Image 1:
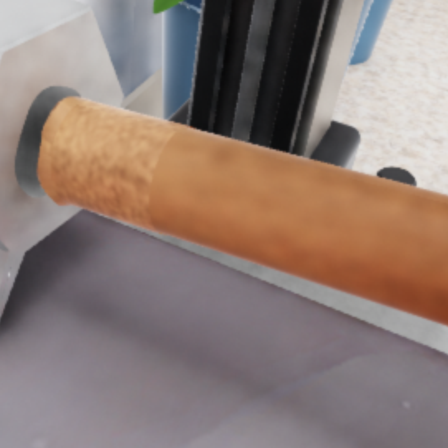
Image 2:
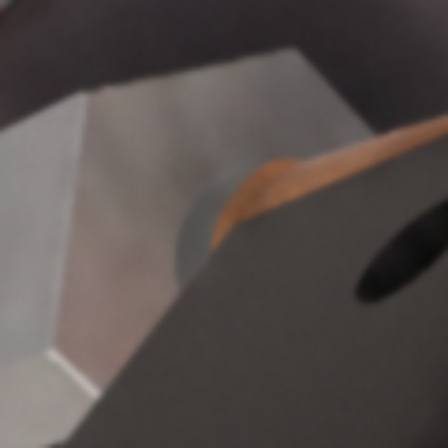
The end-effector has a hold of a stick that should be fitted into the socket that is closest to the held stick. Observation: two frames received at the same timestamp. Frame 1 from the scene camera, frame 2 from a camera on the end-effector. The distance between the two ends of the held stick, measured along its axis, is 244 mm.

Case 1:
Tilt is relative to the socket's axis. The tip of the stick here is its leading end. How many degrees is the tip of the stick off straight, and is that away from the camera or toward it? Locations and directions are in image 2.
7°, away from the camera
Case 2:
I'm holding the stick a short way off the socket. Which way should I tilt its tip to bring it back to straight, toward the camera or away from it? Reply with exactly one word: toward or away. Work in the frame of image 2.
toward
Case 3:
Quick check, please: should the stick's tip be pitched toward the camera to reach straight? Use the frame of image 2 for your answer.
Yes
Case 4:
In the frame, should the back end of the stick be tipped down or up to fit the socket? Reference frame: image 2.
up
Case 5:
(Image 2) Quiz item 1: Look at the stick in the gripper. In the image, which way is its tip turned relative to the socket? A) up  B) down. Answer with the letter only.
A
